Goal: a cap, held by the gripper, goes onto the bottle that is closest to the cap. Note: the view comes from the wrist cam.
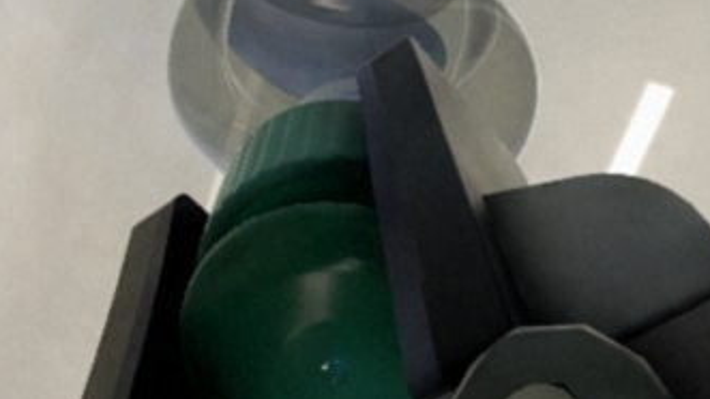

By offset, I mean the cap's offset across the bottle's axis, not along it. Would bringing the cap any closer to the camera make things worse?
Yes
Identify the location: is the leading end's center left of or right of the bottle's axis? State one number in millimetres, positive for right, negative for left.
-2.5
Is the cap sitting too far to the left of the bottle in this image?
Yes
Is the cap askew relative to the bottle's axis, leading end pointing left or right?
Right
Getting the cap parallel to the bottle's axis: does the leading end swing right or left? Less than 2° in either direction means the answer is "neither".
Left
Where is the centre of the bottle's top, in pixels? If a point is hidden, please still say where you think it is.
[358, 154]
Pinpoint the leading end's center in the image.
[345, 216]
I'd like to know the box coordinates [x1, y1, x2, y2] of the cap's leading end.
[220, 98, 475, 324]
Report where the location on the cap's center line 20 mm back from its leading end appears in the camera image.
[336, 353]
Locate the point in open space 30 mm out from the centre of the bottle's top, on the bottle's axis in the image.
[376, 305]
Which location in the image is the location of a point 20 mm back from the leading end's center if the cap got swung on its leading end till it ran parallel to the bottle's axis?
[353, 350]
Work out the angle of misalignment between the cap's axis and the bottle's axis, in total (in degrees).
4.5°
